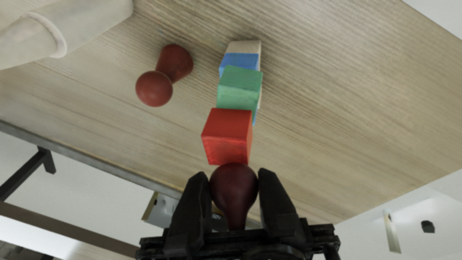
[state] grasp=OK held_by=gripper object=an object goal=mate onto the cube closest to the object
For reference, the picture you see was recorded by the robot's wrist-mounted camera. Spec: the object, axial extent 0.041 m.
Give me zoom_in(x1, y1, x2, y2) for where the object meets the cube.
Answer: zoom_in(170, 110, 320, 260)
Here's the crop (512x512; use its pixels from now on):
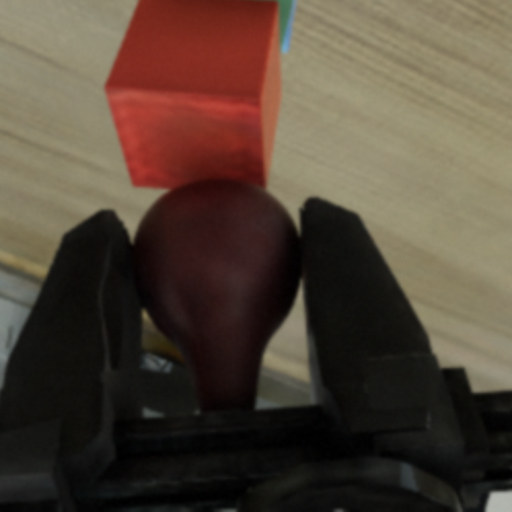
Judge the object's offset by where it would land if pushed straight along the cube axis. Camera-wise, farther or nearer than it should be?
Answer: Farther
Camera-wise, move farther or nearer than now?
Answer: Nearer
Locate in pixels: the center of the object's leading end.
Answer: (214, 220)
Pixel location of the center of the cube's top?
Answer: (188, 147)
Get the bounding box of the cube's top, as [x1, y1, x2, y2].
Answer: [102, 87, 266, 201]
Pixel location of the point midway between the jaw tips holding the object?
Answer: (216, 247)
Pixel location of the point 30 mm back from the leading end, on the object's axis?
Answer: (224, 366)
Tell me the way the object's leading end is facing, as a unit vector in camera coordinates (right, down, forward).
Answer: [-0.05, -0.69, 0.72]
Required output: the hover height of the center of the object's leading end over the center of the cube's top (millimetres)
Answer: 6.1 mm
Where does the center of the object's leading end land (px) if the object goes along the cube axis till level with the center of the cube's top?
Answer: (219, 196)
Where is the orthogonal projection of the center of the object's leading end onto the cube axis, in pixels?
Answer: (182, 171)
